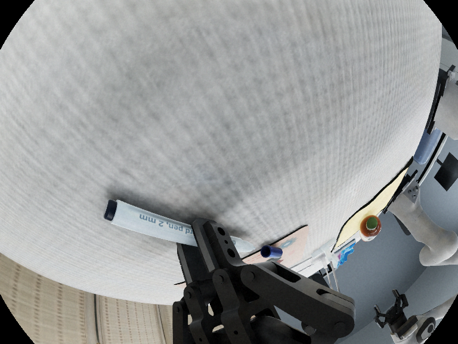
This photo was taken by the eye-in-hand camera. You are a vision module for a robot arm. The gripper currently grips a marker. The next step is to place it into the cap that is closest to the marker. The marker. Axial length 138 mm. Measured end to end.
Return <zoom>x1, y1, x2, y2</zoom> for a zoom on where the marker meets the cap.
<zoom>220, 190, 320, 290</zoom>
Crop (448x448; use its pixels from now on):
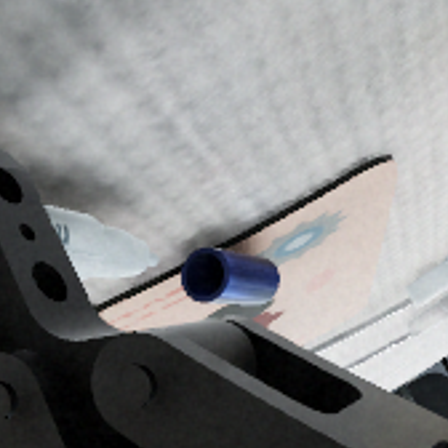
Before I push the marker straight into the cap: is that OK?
No. Shift the marker 2.0 mm down in the image and 5.6 mm farther from the camera. Then guide it straight in.
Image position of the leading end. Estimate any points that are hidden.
(153, 259)
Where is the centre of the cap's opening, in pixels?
(204, 274)
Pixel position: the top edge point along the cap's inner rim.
(207, 253)
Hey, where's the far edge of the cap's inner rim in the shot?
(185, 272)
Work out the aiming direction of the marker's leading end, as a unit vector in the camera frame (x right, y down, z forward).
[0.66, 0.41, 0.63]
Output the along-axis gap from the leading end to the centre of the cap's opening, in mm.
32.2
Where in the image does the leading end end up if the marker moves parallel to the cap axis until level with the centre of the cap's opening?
(224, 269)
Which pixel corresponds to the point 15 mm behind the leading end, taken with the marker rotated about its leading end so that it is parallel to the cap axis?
(113, 253)
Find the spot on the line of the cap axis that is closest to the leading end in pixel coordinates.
(131, 265)
